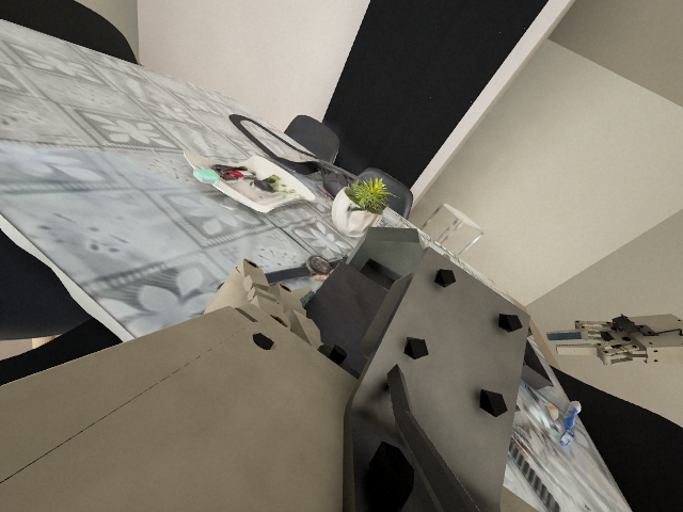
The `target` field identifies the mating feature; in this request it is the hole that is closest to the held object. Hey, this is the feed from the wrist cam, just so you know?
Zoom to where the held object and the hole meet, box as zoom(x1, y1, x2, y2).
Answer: zoom(250, 200, 450, 400)
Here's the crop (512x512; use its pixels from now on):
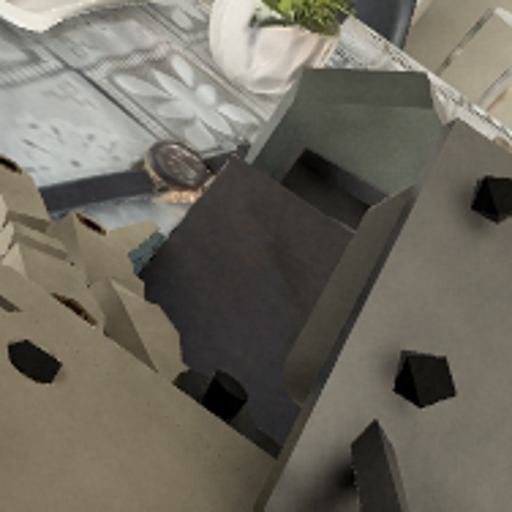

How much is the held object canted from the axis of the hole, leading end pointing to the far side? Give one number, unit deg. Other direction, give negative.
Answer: +12

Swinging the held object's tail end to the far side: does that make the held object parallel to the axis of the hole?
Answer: Yes

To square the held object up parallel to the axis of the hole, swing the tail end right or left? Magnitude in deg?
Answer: 3 degrees right

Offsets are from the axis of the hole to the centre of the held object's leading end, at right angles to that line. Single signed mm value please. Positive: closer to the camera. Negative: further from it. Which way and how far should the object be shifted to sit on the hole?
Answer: -8.3

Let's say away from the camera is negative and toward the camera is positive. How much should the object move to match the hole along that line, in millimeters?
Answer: -8.3 mm

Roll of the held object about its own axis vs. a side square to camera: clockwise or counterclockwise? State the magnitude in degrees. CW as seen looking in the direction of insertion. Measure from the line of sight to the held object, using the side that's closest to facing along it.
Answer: 12 degrees clockwise
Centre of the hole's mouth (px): (353, 203)
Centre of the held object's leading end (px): (283, 213)
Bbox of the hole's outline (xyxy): [277, 147, 432, 255]
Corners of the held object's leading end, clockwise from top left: (234, 152), (360, 238), (331, 273), (210, 190)
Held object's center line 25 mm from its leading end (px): (272, 239)
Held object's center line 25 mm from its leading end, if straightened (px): (274, 251)
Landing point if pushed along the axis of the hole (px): (291, 179)
